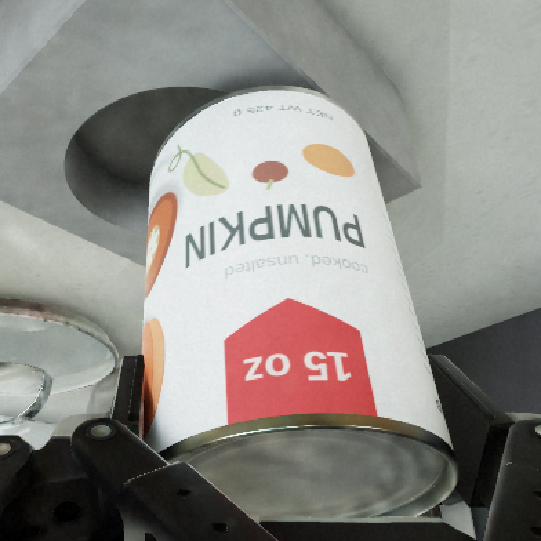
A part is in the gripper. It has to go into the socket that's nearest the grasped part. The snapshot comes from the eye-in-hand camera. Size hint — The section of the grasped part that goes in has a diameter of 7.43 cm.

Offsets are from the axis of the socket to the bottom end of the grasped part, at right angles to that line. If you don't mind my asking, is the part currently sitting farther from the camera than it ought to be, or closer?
closer
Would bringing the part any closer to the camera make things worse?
Yes
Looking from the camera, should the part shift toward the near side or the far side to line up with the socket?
Far side
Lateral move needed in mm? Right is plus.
-29 mm
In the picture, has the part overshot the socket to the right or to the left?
It has overshot to the right.
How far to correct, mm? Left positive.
29 mm
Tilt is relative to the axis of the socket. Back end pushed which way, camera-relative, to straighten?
Away from the camera.
